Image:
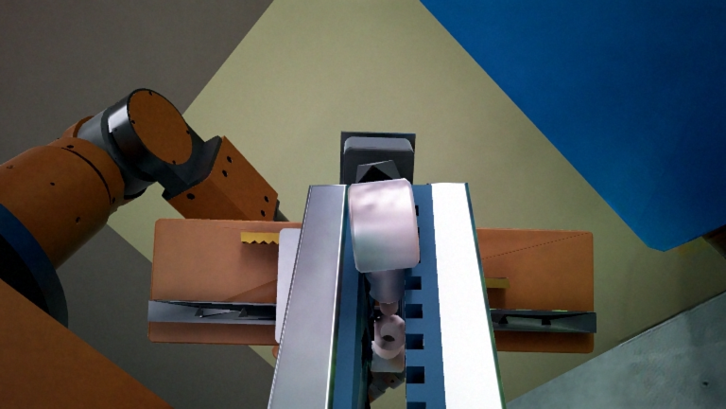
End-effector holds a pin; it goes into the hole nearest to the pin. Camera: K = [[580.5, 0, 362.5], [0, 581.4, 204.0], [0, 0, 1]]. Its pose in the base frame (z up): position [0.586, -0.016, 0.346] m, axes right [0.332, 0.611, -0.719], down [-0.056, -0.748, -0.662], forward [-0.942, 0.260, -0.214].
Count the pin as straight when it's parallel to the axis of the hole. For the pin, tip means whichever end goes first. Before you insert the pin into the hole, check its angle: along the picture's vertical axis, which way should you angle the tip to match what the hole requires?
Up
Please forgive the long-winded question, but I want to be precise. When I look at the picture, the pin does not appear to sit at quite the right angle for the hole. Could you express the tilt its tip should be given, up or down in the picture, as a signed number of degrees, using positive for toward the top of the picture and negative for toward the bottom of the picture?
+6°
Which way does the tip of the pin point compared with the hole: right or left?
Right
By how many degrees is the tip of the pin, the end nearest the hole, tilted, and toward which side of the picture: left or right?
5° to the right
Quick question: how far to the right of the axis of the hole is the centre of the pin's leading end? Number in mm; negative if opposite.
-0.3
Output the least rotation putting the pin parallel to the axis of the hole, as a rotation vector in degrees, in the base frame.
[1, 8, -2]
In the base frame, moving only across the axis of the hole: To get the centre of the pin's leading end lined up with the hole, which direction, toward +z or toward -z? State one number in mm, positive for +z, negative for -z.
-2.5
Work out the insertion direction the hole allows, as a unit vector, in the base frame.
[-0.92, 0.00, -0.39]
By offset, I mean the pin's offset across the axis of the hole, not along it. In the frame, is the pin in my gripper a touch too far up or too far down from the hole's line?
up
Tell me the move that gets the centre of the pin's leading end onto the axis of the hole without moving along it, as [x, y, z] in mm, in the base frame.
[1.0, -3.0, -2.5]
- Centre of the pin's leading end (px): (389, 307)
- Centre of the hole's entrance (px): (389, 332)
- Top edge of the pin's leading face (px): (388, 298)
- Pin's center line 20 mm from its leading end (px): (386, 272)
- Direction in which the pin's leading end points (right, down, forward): [0.06, 0.41, 0.91]
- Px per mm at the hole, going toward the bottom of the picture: 5.7
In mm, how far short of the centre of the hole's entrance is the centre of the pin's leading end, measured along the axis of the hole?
Hard to tell from nearly end-on: roughly 1 to 12 mm. A side view would settle it.
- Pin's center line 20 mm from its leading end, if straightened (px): (399, 287)
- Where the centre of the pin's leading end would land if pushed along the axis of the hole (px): (387, 309)
